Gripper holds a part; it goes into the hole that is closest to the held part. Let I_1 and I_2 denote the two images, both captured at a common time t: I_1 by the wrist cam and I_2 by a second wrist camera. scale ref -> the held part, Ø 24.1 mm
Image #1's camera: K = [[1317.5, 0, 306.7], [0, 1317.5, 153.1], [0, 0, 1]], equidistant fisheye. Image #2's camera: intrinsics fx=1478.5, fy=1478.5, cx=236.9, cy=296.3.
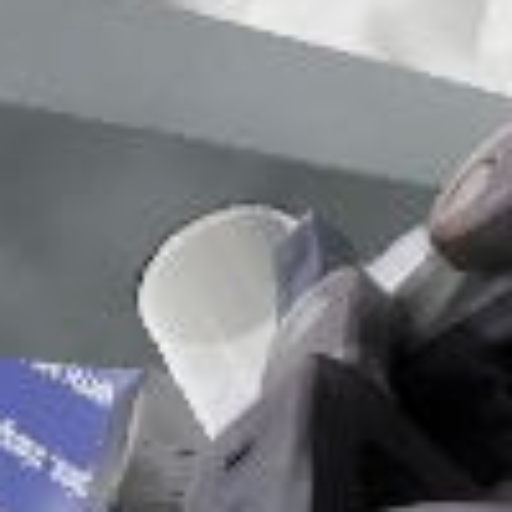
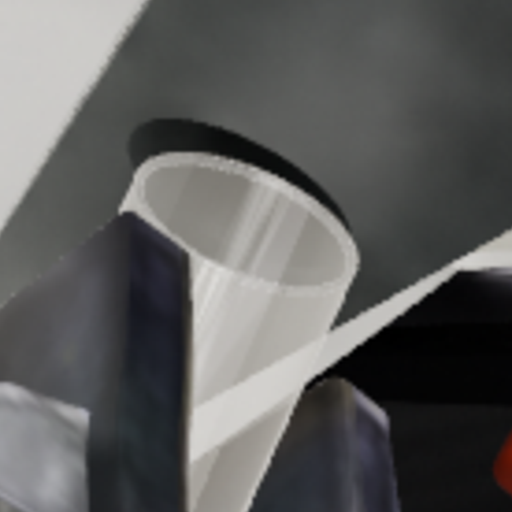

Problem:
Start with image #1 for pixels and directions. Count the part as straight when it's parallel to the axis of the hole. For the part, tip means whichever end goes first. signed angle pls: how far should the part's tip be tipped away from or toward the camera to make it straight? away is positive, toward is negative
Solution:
-4°
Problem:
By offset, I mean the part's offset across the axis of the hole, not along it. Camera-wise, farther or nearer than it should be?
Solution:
Nearer
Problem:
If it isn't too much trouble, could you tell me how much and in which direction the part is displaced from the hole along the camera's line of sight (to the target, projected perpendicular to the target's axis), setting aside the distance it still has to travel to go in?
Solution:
2.4 mm toward the camera
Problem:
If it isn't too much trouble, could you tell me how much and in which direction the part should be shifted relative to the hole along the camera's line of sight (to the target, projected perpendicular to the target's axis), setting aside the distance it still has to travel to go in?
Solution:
2.4 mm away from the camera
